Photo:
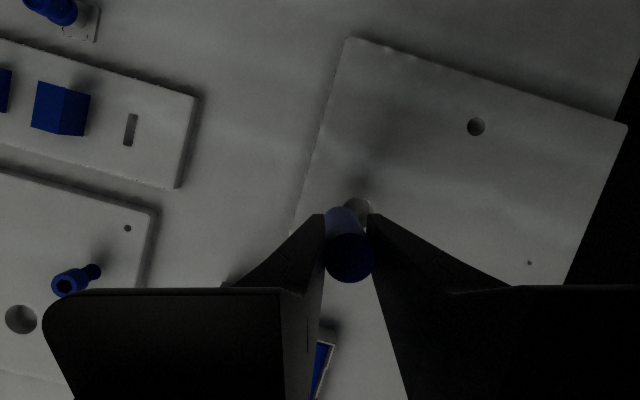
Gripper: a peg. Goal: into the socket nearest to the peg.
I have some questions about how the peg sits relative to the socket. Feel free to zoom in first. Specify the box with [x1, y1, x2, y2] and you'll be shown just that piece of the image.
[280, 160, 400, 280]
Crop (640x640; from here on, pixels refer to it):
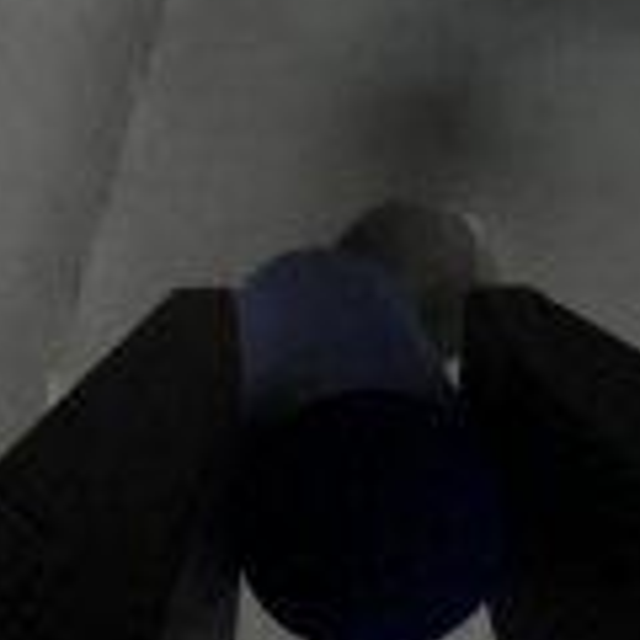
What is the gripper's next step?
Shift the peg 0.011 m right and 0.002 m up in the image. Then guide it straight in.
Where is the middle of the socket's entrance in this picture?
(414, 283)
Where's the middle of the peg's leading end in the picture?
(317, 337)
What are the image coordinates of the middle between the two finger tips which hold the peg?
(328, 360)
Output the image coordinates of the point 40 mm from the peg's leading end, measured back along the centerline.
(359, 479)
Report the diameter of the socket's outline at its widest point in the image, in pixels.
175 px
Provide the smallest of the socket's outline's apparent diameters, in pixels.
169 px
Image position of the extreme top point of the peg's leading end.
(318, 245)
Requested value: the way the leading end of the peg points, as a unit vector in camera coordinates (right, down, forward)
[0.00, -0.15, 0.99]
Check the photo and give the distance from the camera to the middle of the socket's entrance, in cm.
16.1 cm
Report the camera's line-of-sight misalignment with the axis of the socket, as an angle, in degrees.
13°
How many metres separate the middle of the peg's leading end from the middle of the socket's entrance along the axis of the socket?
Hard to tell from nearly end-on: probably 0.006 to 0.024 m. A look from the side would settle it.
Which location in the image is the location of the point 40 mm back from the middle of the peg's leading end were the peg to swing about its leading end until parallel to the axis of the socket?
(369, 474)
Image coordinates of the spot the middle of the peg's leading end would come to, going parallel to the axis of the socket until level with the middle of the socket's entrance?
(303, 299)
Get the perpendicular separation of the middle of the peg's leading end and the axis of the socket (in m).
0.011 m
